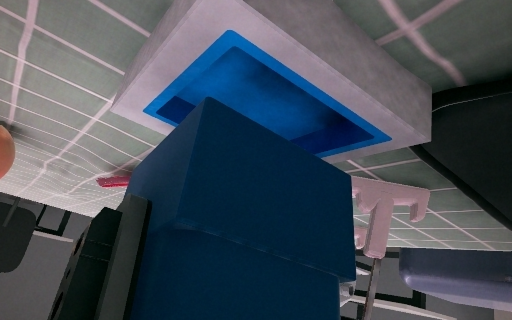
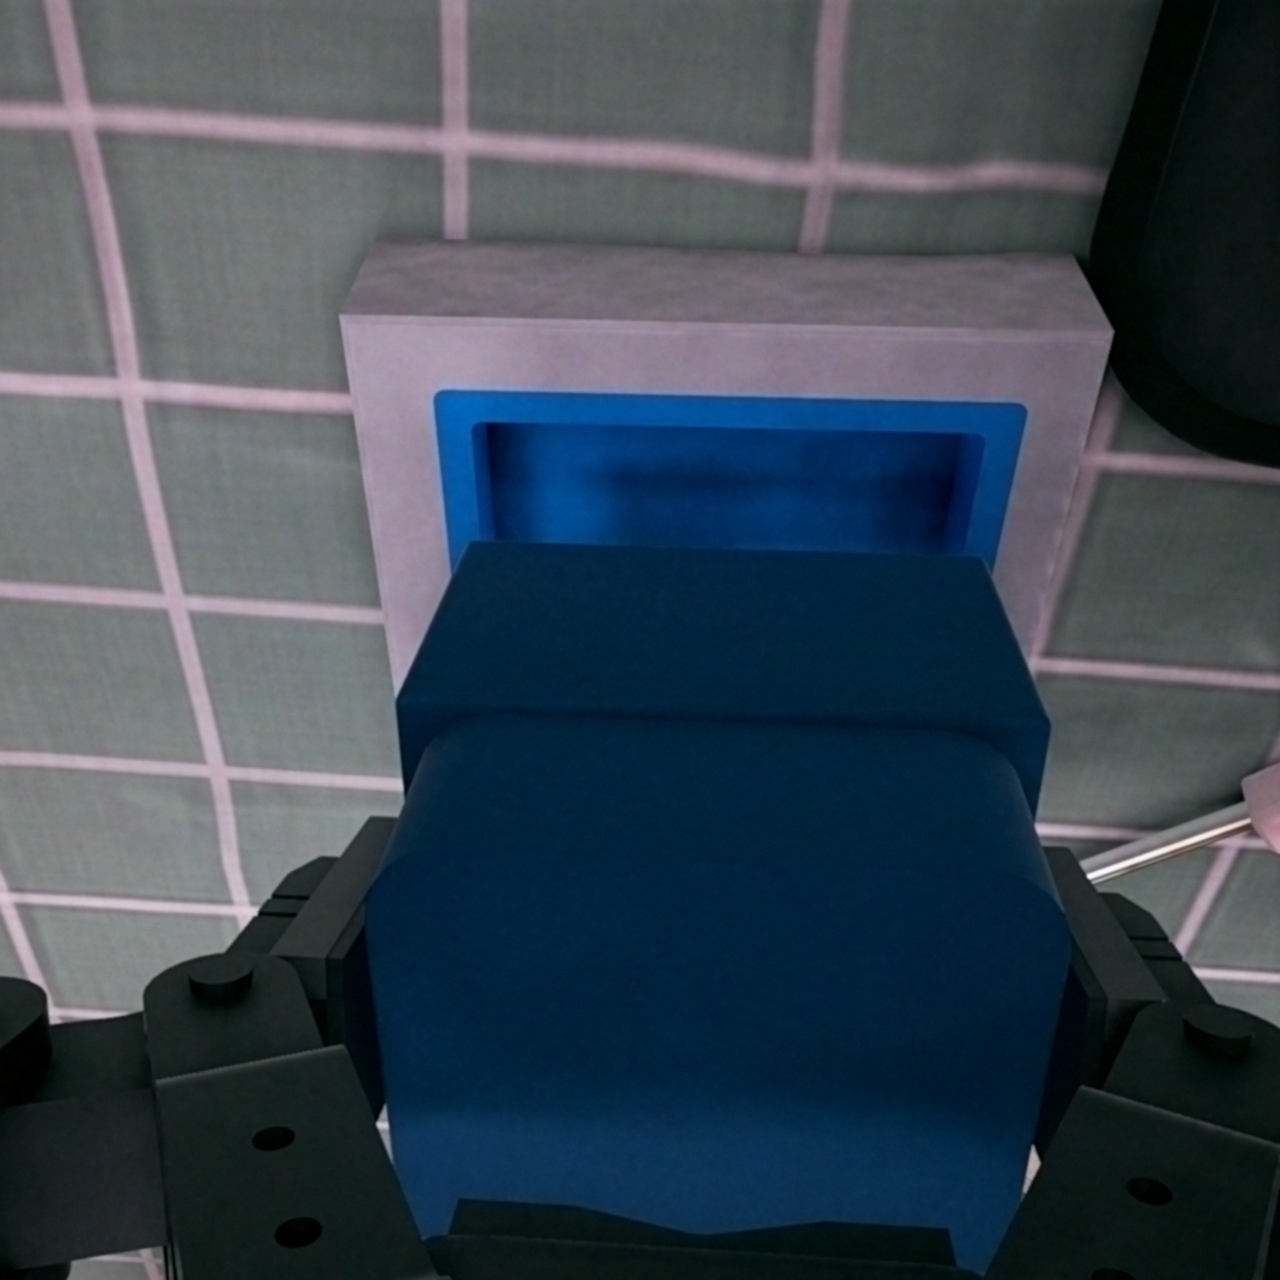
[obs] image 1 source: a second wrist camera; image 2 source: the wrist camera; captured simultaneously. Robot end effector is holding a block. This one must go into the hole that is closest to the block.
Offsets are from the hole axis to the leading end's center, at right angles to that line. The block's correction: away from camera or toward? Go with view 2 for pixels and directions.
Toward the camera.
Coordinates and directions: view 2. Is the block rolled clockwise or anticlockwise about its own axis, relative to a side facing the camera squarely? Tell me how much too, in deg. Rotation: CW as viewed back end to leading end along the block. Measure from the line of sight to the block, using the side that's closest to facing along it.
0°
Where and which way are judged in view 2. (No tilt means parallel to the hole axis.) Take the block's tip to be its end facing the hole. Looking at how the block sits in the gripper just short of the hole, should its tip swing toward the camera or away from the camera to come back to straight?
Its tip should swing 12° toward the camera.
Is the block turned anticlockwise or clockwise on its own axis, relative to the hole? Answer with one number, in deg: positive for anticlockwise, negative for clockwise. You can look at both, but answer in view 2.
+1
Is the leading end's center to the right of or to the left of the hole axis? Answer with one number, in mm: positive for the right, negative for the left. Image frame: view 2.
-0.5
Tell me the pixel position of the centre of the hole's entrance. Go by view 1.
[257, 124]
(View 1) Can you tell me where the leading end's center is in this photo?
[236, 173]
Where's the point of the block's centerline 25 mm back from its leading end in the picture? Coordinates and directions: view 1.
[226, 233]
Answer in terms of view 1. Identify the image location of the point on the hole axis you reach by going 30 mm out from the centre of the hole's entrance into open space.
[241, 195]
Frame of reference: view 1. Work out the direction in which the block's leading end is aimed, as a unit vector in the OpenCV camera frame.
[0.11, -0.84, 0.52]
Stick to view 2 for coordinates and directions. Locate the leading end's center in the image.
[714, 767]
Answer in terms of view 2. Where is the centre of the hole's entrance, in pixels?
[716, 628]
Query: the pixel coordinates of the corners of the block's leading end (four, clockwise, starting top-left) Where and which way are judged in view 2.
[463, 538], [988, 555], [931, 963], [488, 942]
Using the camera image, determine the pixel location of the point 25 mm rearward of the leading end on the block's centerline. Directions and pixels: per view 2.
[711, 885]
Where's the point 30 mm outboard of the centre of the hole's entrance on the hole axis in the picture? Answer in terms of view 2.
[719, 782]
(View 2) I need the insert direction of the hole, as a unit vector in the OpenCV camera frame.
[0.03, -0.63, 0.77]
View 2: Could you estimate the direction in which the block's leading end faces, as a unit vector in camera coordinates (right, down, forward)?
[0.07, -0.46, 0.88]
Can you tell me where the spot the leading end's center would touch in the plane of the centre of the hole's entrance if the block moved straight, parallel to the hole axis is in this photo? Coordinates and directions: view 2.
[713, 669]
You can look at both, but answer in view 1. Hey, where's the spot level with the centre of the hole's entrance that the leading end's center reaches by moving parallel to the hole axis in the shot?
[246, 129]
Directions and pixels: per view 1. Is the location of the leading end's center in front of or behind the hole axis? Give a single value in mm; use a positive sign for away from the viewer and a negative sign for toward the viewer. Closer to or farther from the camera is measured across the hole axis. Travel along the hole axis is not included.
+6.5
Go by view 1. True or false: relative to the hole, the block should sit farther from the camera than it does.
False
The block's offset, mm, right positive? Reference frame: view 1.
-3.8 mm
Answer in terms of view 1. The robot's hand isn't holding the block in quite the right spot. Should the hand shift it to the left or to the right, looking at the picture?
It should shift it to the right.
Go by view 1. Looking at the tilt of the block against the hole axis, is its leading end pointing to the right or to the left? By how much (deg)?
4° left
